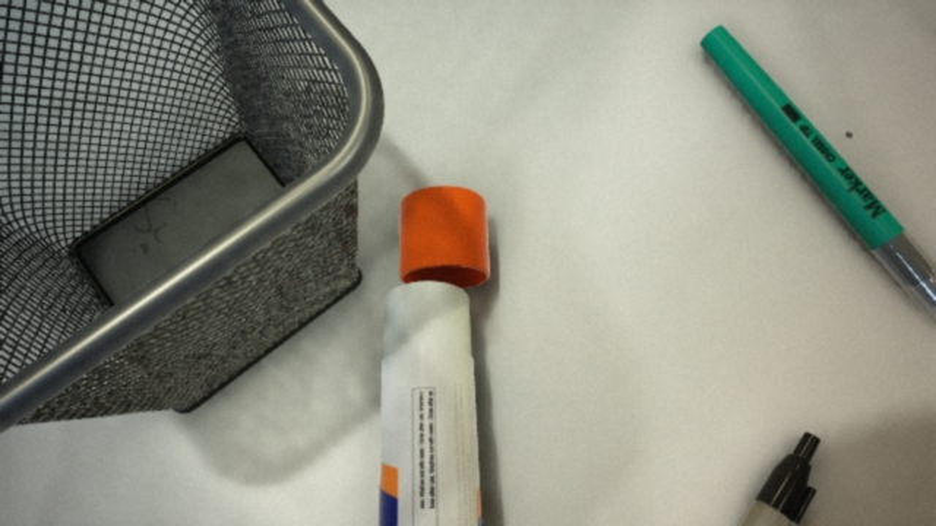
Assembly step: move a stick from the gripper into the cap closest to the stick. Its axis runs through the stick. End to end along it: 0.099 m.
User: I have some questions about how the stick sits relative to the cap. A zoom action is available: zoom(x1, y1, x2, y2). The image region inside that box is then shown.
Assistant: zoom(280, 66, 740, 526)
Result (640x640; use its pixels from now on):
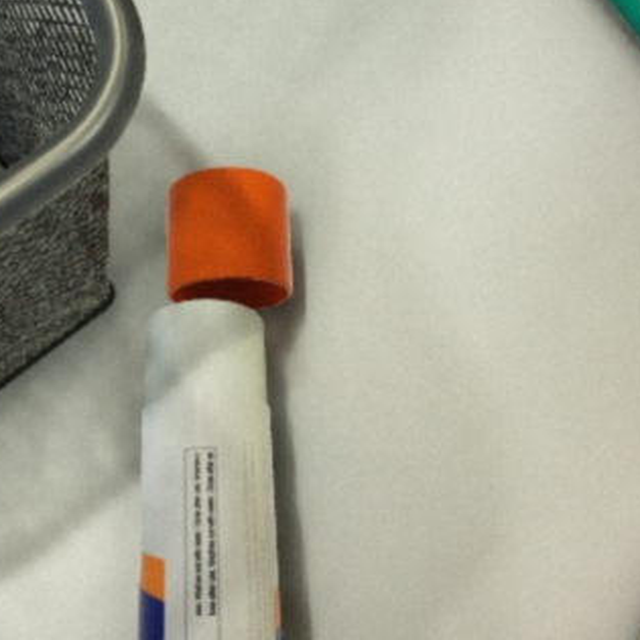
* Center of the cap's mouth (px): (229, 295)
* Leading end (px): (204, 327)
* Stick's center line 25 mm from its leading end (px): (206, 439)
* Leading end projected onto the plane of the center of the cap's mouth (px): (204, 292)
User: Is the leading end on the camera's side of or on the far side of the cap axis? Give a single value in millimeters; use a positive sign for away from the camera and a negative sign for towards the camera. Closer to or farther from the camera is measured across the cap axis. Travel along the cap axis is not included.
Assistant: -3.1
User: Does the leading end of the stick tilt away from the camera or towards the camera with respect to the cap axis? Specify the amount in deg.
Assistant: 12° away
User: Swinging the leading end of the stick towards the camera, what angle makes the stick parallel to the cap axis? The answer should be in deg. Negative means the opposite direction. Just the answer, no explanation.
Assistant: 12
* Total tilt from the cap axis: 12°
